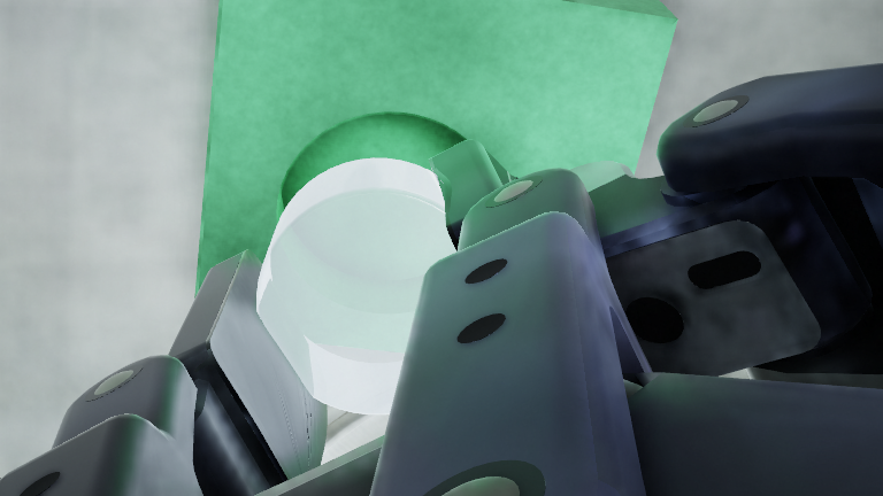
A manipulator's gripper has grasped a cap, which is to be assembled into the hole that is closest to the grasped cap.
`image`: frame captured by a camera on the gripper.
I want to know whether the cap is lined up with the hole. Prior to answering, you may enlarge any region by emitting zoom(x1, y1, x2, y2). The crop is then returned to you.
zoom(150, 0, 550, 400)
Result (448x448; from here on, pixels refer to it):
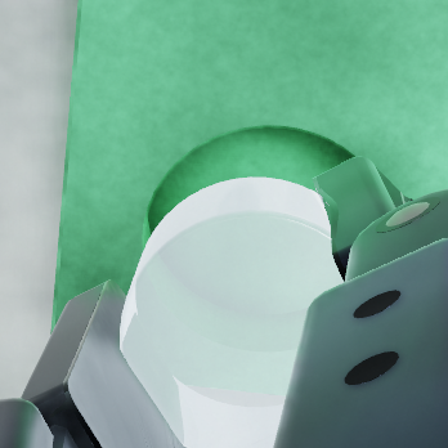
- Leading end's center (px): [256, 295]
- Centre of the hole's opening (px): [269, 244]
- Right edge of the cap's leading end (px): [376, 289]
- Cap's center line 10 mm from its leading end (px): [256, 321]
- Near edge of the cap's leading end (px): [250, 177]
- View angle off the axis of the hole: 26°
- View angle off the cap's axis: 17°
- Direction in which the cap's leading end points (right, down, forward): [-0.06, -0.28, 0.96]
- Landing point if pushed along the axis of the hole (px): [254, 243]
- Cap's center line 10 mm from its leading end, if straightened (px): [258, 336]
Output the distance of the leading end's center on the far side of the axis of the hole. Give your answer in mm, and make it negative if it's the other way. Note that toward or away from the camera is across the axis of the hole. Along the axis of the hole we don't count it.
-0.2
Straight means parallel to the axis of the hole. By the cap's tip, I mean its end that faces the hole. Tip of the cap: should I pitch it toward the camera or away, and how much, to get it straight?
Toward, 11°
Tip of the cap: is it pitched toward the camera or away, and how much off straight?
Away, 11°
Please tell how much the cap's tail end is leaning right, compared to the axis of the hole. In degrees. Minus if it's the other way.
-1
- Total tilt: 11°
